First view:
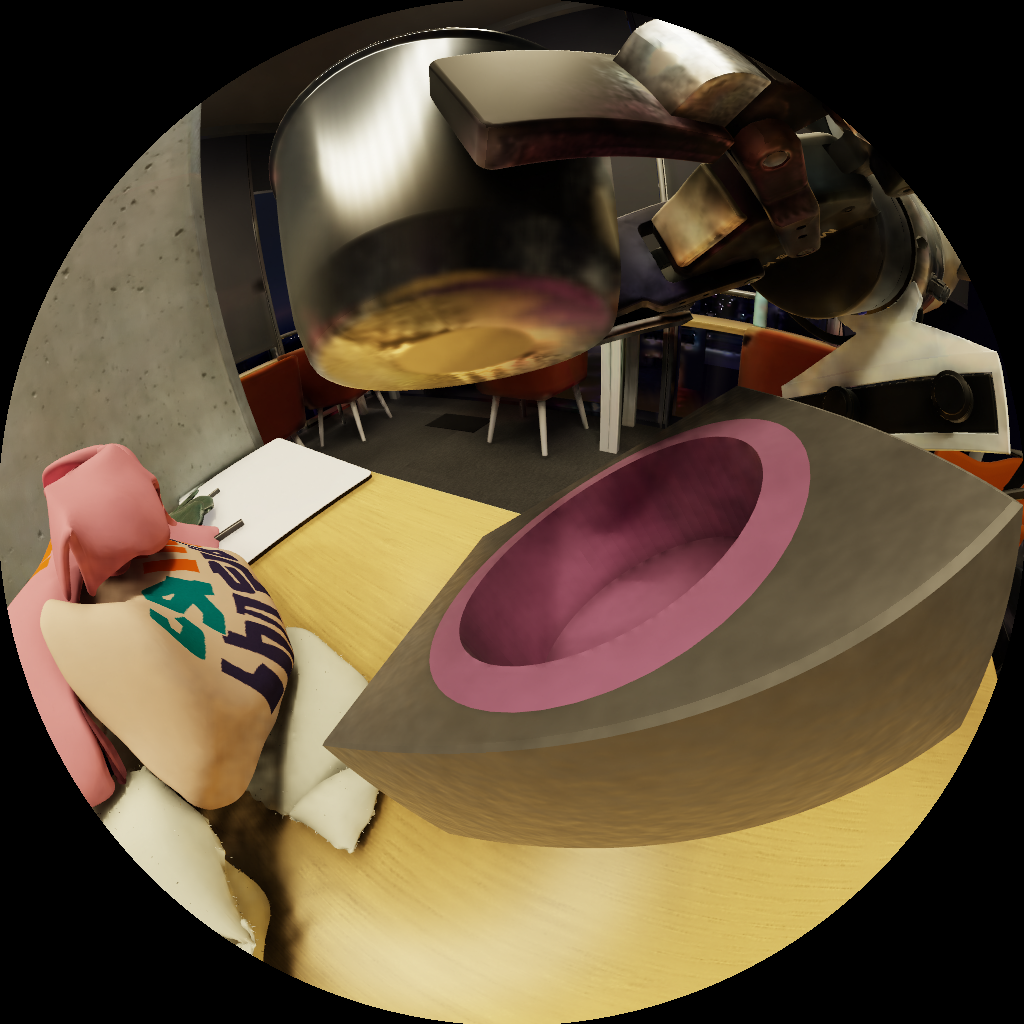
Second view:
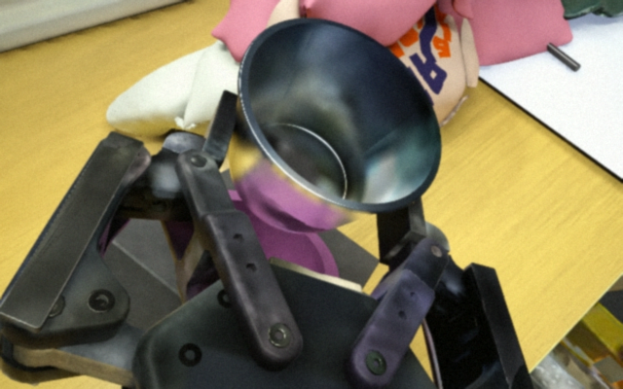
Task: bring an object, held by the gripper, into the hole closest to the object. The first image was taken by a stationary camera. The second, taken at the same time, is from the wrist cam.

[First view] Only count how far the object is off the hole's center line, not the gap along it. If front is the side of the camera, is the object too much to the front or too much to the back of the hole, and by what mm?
Too much to the front, 3.8 mm.

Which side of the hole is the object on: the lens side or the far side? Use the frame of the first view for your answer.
the lens side

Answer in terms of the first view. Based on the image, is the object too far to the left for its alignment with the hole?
Yes

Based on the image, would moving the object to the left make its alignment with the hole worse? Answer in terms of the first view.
Yes

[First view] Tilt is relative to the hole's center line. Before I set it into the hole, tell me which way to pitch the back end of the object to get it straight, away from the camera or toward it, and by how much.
Toward the camera by 5°

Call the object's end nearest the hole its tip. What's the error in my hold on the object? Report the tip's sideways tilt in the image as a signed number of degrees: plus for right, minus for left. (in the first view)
-27°
